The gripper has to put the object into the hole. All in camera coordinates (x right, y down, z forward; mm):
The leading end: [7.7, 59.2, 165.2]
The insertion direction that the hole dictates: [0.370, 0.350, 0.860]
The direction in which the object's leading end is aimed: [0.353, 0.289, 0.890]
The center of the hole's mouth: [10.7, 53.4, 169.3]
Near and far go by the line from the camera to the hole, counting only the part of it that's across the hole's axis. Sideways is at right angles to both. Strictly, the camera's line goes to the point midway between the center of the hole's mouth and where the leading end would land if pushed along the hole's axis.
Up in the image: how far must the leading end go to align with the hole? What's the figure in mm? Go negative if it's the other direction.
7
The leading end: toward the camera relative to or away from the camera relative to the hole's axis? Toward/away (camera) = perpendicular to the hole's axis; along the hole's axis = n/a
Away
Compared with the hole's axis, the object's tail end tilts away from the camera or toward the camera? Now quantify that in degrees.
Toward, 2°
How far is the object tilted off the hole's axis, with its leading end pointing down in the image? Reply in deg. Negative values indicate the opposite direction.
-4
